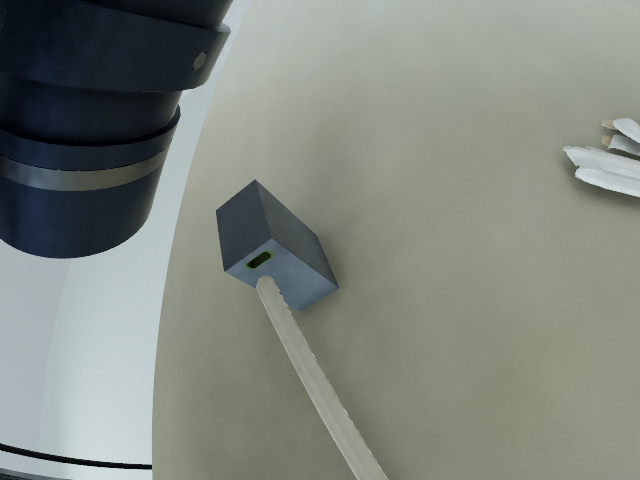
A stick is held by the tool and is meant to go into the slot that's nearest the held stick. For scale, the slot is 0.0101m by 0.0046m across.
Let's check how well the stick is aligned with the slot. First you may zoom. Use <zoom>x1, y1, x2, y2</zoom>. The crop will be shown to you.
<zoom>180, 190, 360, 370</zoom>
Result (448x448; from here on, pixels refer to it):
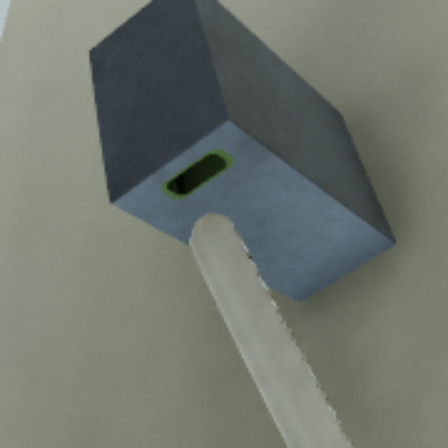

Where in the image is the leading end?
(204, 219)

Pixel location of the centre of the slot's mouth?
(197, 175)

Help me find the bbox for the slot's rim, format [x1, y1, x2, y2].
[167, 153, 227, 195]

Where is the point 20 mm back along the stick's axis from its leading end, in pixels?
(260, 334)

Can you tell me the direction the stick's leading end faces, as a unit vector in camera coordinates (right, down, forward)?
[-0.46, -0.67, 0.59]

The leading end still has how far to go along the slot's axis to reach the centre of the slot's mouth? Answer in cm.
1.08 cm

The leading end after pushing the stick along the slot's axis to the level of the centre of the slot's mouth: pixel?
(189, 162)

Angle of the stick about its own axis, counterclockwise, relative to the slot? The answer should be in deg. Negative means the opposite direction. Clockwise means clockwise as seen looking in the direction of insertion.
-6

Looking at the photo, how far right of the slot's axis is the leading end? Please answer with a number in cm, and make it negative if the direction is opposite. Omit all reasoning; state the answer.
-0.06

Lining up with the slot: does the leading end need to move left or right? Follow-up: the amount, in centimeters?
0.06 cm right

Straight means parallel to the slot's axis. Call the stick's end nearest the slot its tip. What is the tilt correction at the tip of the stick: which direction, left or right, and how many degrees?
Right, 9°

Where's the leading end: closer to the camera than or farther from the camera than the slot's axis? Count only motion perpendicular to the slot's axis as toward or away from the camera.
Closer
